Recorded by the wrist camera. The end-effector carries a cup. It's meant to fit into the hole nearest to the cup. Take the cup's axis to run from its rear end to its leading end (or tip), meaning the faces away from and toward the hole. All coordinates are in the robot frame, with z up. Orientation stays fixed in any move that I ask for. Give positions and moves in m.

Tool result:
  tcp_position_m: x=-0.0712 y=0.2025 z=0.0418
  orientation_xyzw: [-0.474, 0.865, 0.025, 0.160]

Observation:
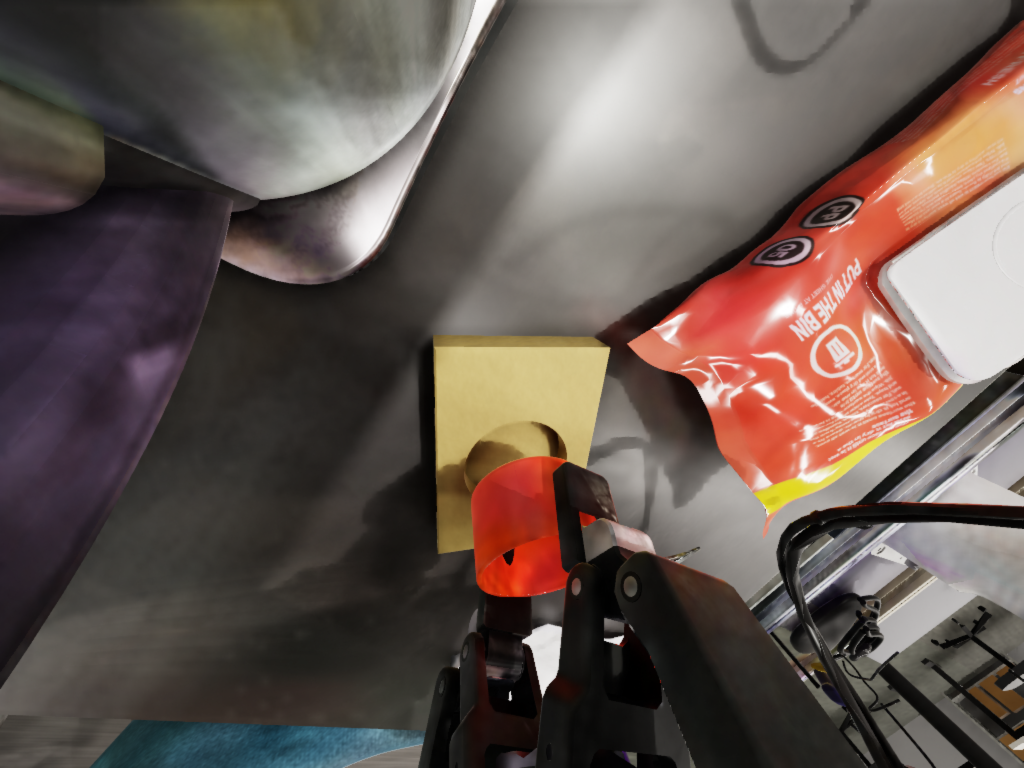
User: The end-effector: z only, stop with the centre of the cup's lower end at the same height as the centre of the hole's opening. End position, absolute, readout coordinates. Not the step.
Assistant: x=-0.0712 y=0.2025 z=0.0256
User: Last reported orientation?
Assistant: [-0.474, 0.865, 0.025, 0.160]
